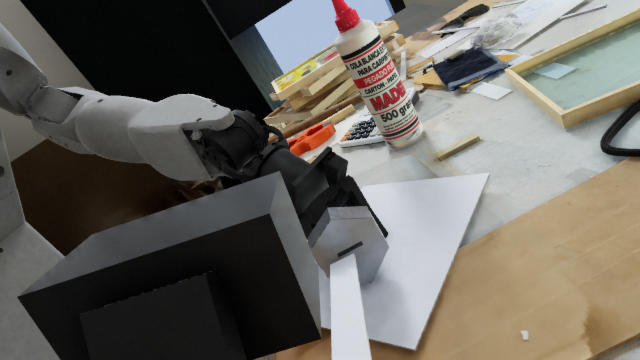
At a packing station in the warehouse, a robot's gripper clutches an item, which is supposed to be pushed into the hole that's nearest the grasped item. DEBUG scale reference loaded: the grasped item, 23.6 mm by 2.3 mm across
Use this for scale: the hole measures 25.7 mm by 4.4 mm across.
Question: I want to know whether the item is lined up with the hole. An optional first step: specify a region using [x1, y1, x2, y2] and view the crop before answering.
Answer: [250, 210, 400, 360]
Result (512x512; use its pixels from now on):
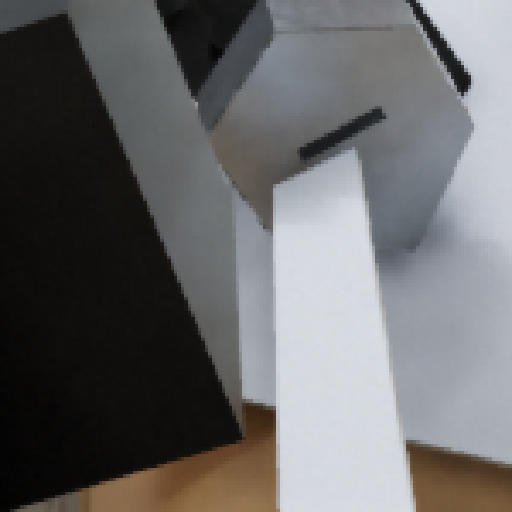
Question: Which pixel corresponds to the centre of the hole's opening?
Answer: x=340, y=134
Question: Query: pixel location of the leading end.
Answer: x=315, y=171
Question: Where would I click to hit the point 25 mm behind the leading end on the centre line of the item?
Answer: x=319, y=218
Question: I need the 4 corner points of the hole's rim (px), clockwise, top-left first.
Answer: x=295, y=151, x=379, y=106, x=386, y=117, x=302, y=162
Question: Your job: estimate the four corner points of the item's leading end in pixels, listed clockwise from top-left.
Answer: x=273, y=187, x=354, y=147, x=358, y=154, x=277, y=194
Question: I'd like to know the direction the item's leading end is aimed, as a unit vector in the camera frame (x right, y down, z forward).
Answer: [0.02, -0.25, 0.97]
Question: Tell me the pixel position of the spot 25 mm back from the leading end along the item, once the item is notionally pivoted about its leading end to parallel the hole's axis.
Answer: x=333, y=232
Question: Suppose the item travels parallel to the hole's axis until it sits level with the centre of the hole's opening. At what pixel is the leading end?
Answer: x=307, y=142
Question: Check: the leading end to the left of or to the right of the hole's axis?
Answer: Left
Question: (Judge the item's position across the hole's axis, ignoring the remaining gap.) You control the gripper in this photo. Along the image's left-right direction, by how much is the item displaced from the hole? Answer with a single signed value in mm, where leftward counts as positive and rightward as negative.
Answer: +9.1 mm
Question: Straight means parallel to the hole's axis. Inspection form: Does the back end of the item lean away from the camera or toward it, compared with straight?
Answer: The back end leans 11° toward the camera.
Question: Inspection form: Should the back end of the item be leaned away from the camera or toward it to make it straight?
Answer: The back end should be leaned 11° away from the camera.
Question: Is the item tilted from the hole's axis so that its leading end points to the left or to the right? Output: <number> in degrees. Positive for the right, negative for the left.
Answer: +5
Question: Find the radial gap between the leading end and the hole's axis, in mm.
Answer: 9.1
